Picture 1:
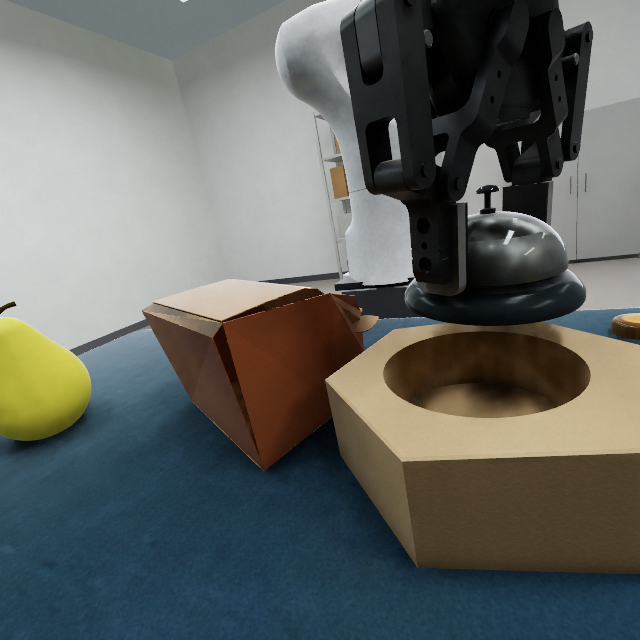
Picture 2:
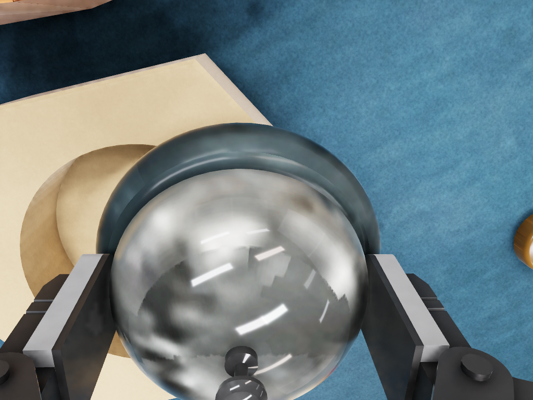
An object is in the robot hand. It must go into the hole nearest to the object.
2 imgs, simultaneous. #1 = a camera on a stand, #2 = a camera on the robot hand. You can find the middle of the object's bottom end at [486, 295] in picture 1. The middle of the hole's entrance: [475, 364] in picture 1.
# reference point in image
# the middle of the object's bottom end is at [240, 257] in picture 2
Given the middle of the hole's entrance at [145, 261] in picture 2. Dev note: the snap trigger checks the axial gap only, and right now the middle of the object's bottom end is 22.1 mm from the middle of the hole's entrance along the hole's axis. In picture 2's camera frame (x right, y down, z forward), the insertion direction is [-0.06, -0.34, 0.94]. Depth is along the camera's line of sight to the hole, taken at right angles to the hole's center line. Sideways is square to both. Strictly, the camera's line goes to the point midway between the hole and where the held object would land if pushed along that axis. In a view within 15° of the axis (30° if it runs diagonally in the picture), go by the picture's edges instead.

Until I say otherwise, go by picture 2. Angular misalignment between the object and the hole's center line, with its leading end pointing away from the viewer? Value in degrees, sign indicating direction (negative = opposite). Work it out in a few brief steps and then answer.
Leading end at [240, 257]
50 mm back along its center line: [242, 392]
If it were straight, that would be at [242, 378]
The difference has a component of 14.0 px away from the viewer
At about 4.23 px/mm, that's 14.0 / 4.23 = 3.3 mm
Its rear end leans asin(3.3 / 50) = 4° that way, so its leading end points toward the viewer
Answer: -4
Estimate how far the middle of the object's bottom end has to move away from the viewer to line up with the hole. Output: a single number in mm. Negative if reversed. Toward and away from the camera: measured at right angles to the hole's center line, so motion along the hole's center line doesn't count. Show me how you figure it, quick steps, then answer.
Picture 2: leading end at [240, 257], hole at [145, 261]
Picture 1: leading end at [486, 295], hole at [475, 364]
Let g be the gap along the axis, d the offset away from picture 2's camera, and s the offset to the right in picture 2
s ≈ 29.4 mm
In picture 2 it looks -10.6 mm out along the axis: 0.5 g + 0.85 d - 0.16 s = -10.6
In picture 1 it looks 35.2 mm out along the axis: 0.9 g - 0.32 d + 0.3 s = 35.2
Solving: g = 22.2 mm, d = -20.0 mm
Answer: +20.0
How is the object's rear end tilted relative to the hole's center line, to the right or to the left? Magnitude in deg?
Right, 1°
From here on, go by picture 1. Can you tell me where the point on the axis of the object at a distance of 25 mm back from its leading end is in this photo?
[487, 246]
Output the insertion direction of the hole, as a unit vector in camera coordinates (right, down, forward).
[0.19, 0.94, 0.28]
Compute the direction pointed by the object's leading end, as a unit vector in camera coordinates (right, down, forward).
[0.15, 0.93, 0.34]
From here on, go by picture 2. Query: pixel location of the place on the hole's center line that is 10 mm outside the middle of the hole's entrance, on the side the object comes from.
[139, 276]
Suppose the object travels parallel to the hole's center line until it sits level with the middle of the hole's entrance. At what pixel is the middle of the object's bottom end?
[240, 227]
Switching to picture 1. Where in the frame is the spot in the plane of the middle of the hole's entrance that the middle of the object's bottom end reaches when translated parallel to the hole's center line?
[488, 335]
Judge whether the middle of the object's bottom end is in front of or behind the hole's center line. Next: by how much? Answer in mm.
Behind, 34.8 mm
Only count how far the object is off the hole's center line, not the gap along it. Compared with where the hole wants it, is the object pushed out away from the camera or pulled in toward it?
Pushed out
